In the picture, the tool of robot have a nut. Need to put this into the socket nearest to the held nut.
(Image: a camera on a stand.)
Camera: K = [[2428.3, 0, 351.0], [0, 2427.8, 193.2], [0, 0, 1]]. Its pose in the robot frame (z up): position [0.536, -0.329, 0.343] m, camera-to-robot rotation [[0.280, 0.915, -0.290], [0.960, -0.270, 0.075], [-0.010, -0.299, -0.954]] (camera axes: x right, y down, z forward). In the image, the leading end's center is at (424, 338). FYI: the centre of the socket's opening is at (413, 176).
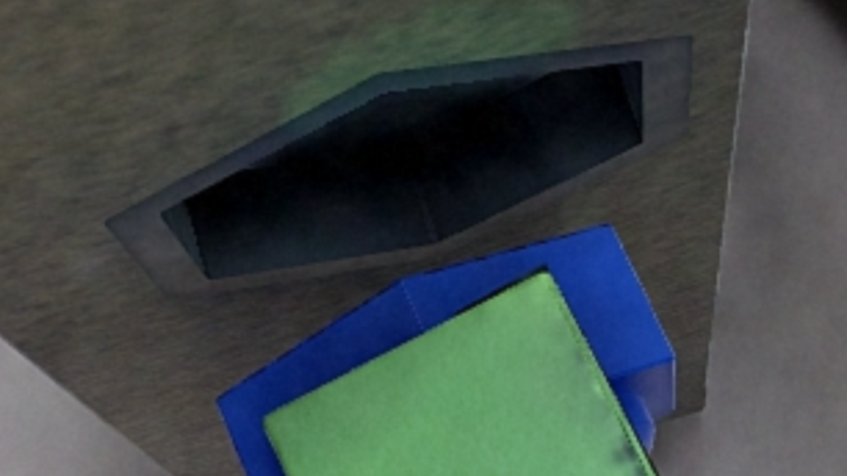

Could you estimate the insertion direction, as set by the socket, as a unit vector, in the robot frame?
[-1.00, 0.00, 0.00]
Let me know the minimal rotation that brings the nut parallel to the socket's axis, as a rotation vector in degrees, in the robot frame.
[0, 2, -7]
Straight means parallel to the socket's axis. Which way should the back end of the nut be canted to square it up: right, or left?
It should be canted left.
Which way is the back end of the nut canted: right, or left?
It's canted right.
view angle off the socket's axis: 73°
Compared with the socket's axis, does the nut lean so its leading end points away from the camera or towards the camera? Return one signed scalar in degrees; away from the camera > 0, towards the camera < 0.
1
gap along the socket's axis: 0.012 m
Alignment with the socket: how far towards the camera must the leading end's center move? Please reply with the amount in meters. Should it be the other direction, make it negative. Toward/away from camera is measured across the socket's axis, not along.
0.005
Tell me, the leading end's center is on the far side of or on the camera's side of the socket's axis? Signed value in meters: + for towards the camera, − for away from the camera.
-0.005
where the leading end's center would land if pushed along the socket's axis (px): (383, 204)
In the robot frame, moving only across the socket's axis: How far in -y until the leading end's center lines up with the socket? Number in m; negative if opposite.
-0.003
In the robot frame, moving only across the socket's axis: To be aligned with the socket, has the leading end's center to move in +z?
yes
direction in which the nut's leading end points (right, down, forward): [-0.39, -0.87, 0.31]
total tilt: 7°
